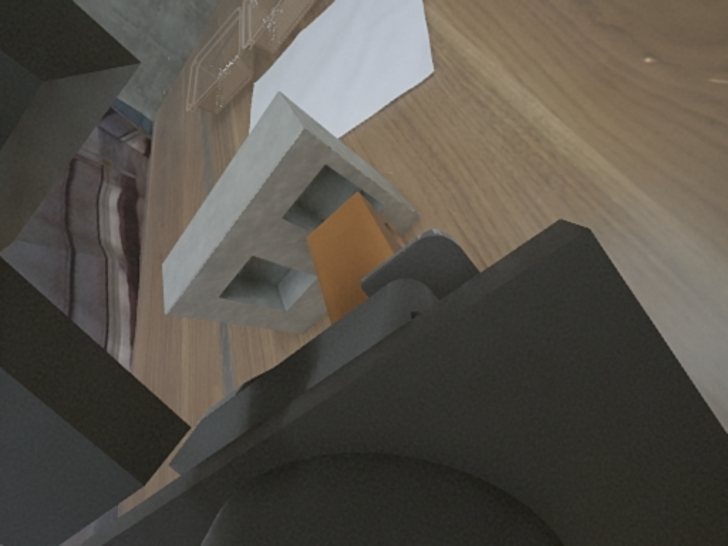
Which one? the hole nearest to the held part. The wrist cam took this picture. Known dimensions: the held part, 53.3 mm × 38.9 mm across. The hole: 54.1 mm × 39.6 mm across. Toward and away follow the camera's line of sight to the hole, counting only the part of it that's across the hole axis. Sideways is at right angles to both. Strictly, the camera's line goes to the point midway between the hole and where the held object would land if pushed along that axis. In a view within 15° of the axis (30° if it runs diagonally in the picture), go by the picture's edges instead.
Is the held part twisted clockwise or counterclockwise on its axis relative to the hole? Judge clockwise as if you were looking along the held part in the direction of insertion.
clockwise
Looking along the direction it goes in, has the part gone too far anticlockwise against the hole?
No
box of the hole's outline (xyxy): [281, 163, 384, 248]
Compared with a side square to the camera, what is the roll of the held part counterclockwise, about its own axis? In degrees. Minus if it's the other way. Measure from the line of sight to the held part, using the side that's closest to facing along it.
+18.4
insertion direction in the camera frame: [-0.41, -0.70, 0.58]
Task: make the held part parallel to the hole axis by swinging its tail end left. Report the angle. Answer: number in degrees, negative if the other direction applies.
-3.8
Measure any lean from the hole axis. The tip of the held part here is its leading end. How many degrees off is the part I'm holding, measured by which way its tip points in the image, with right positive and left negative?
3.8°
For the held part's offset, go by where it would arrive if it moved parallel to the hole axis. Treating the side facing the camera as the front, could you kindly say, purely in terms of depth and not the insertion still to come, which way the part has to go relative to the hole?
Toward the front
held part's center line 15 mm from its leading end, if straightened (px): (370, 256)
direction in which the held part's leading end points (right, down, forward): [-0.30, -0.66, 0.69]
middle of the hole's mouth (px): (336, 211)
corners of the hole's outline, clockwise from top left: (325, 163), (384, 205), (345, 248), (281, 218)
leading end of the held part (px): (360, 239)
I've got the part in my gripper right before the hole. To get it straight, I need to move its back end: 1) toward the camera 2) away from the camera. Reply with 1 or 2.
2
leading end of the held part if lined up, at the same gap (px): (349, 232)
